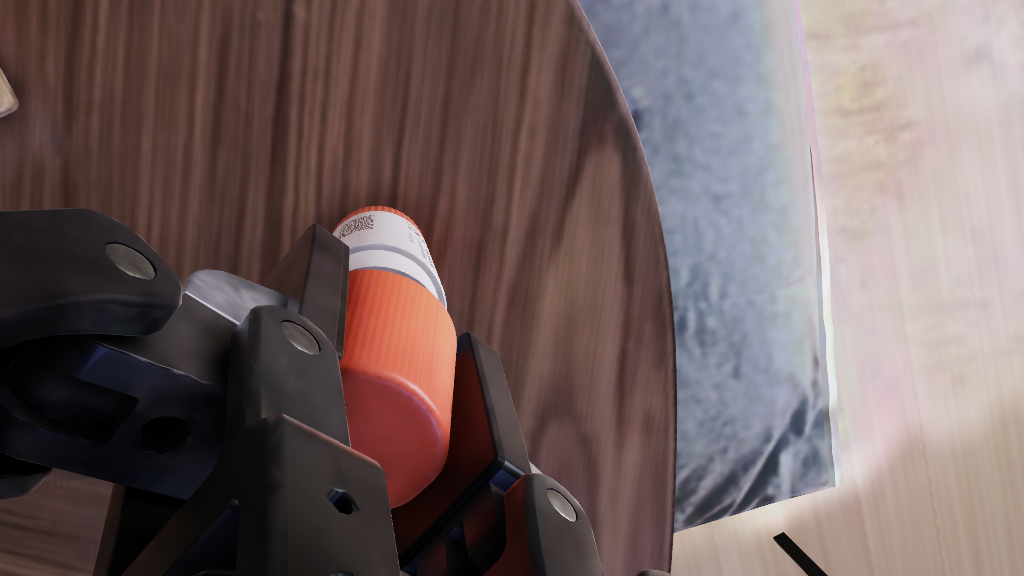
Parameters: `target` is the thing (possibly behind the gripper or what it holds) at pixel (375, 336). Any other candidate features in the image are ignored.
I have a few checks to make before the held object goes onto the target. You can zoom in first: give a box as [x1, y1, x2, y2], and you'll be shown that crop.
[190, 170, 520, 500]
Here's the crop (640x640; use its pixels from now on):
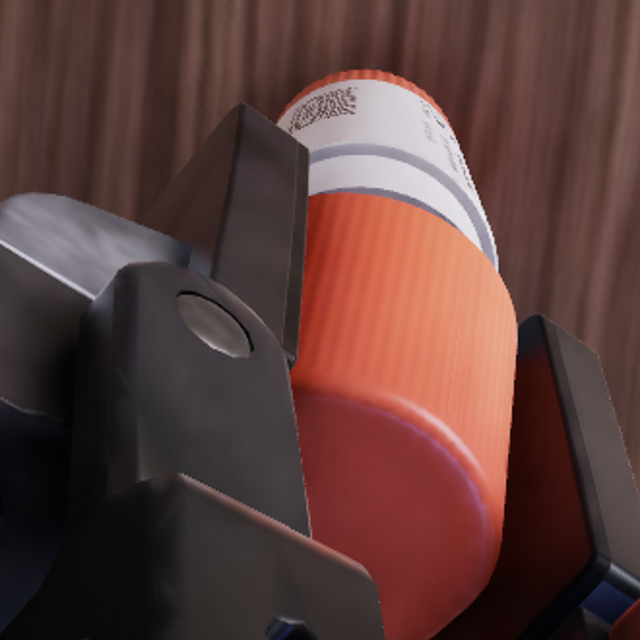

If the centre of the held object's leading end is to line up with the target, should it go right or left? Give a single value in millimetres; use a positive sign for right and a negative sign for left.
0

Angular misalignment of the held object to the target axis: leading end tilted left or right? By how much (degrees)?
right, 7°

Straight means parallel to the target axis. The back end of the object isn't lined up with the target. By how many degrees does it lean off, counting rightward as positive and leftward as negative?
-7°

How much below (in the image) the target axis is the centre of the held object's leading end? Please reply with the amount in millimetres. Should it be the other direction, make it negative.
-1

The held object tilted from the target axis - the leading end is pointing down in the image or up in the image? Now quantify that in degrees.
up, 21°

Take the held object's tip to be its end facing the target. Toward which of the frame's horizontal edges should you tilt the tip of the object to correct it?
Toward the bottom edge
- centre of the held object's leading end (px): [354, 331]
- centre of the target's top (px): [359, 322]
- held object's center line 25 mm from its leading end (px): [313, 532]
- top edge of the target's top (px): [355, 185]
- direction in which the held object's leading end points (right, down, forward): [-0.02, -0.51, 0.86]

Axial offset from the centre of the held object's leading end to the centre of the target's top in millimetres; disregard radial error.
Hard to tell when looking along the axis: probably 0 to 8 mm. A look from the side would help.
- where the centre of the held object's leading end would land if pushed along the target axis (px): [355, 316]
